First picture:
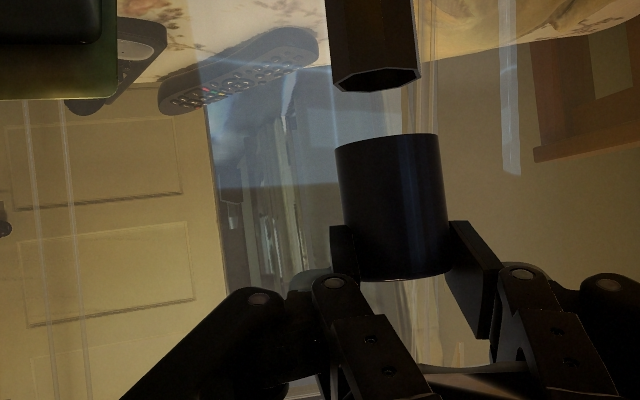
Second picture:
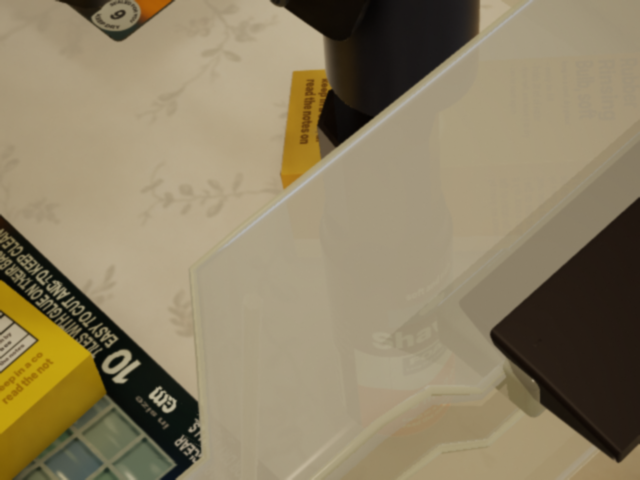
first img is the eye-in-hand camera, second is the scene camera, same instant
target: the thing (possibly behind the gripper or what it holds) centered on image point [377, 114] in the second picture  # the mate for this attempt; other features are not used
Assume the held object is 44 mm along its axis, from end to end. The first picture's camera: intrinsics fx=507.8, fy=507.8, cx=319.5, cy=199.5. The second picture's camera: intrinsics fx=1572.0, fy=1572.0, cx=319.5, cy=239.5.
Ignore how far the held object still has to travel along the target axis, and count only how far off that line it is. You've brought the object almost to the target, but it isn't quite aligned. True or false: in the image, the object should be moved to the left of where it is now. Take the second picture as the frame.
True
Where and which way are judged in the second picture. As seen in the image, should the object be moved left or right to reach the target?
Left
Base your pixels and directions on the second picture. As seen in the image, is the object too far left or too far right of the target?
Too far right
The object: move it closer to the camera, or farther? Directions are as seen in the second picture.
Farther
